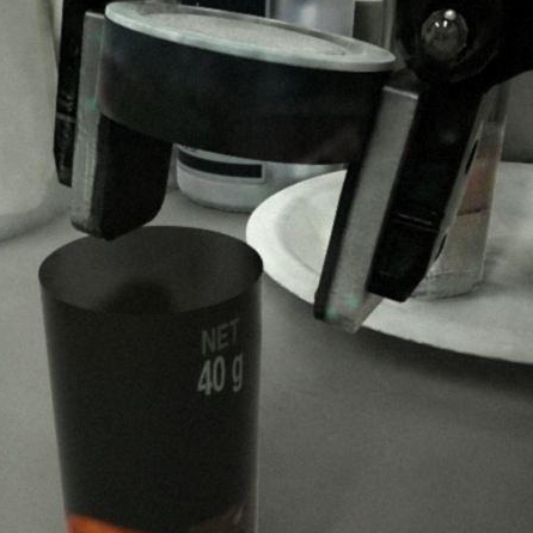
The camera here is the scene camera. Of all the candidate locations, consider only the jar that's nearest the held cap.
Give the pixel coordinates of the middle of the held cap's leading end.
(233, 120)
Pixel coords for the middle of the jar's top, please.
(151, 264)
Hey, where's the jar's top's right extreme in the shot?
(264, 261)
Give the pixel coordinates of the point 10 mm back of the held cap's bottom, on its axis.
(247, 49)
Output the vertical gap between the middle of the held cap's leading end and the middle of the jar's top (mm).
29.4 mm
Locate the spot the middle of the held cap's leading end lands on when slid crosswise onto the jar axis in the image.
(144, 98)
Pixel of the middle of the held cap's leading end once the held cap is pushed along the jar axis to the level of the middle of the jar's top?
(232, 303)
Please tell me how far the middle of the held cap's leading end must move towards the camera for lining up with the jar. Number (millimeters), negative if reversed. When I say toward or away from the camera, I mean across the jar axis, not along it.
-16.7
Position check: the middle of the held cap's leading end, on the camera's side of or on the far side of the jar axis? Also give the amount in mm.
Camera's side, 16.7 mm
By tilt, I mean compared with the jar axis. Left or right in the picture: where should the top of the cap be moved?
Left
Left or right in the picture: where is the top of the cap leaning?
Right
